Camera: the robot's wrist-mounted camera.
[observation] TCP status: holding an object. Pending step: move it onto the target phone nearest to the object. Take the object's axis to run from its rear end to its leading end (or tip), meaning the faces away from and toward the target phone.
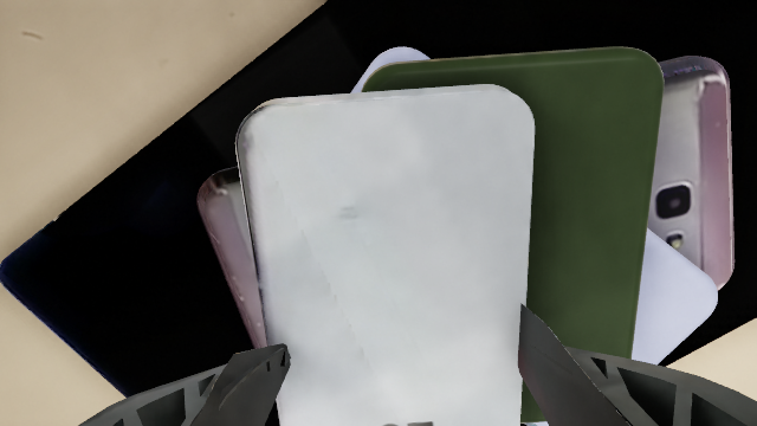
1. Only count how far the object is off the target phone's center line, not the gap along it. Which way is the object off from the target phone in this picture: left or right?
left

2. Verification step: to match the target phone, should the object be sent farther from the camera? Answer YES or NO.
NO

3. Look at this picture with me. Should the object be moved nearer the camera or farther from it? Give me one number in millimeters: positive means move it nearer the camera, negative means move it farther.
+5.6 mm
